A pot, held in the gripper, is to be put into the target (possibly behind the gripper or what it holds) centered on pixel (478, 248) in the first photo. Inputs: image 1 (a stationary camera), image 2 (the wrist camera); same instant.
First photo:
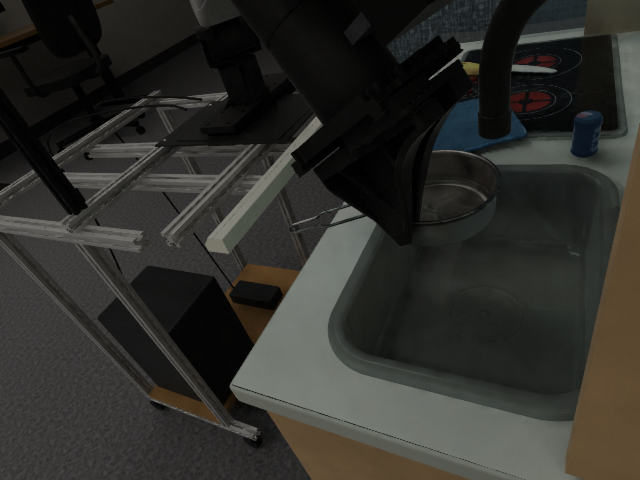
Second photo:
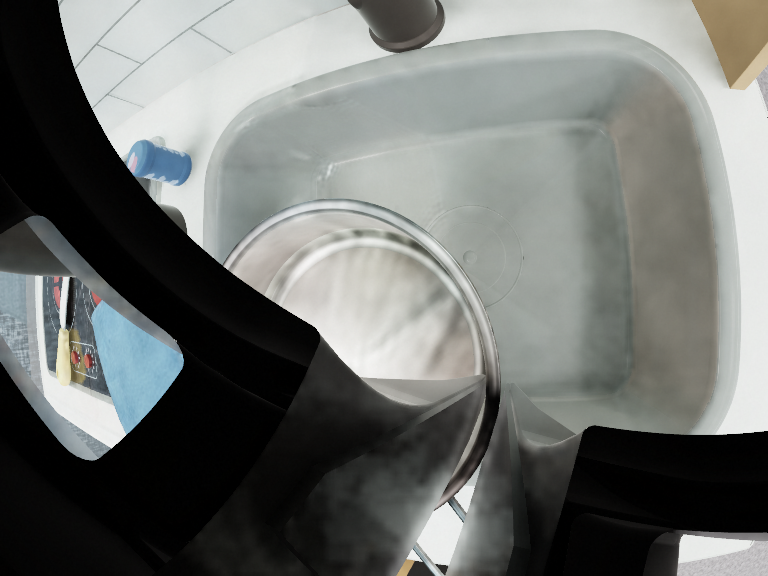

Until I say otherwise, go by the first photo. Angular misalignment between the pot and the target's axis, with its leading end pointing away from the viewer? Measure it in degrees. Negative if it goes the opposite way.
0
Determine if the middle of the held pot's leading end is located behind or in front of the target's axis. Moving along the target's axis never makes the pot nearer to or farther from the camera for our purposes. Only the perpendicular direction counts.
Behind
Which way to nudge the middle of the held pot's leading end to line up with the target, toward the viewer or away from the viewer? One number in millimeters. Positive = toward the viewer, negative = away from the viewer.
27.0
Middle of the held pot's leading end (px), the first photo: [435, 213]
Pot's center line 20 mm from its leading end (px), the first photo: [433, 193]
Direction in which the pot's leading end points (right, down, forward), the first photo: [0.26, 0.76, 0.60]
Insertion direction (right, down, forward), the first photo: [0.26, 0.75, 0.61]
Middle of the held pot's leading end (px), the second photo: [363, 358]
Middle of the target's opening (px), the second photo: [425, 254]
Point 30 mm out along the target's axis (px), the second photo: [396, 245]
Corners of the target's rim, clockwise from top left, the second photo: [218, 128], [669, 41], [709, 457], [225, 428]
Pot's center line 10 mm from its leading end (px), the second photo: [349, 364]
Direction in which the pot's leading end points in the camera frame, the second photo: [0.39, 0.00, 0.92]
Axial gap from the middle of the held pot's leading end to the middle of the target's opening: 17.0 mm
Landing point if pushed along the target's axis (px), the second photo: [382, 351]
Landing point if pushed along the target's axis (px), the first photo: [437, 229]
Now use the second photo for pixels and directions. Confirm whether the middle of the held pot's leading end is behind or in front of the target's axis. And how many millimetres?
Behind, 21.6 mm
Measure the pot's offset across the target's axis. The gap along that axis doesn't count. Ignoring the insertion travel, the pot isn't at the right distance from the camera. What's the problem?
It's too far from the camera.
